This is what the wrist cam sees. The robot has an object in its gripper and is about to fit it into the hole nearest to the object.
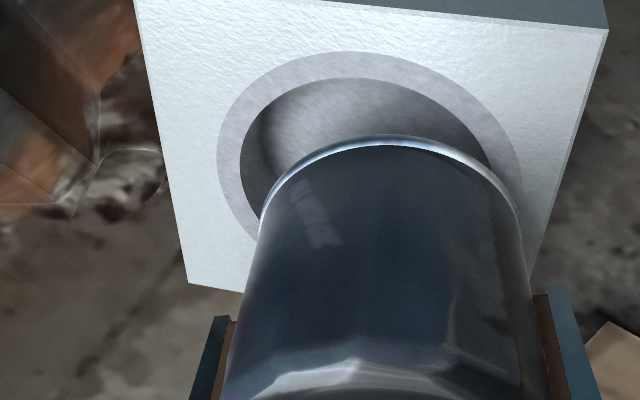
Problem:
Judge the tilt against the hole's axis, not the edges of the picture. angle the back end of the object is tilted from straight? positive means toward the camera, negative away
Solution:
+3°
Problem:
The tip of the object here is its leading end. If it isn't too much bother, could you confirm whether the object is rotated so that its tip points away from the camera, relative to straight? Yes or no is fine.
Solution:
Yes
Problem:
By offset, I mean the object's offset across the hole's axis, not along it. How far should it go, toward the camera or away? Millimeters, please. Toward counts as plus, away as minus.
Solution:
+7.2 mm
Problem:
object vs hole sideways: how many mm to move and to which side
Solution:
9.5 mm, left
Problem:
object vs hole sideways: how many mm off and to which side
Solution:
9.5 mm, right
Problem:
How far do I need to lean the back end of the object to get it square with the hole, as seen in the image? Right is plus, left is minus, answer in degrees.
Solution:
-7°
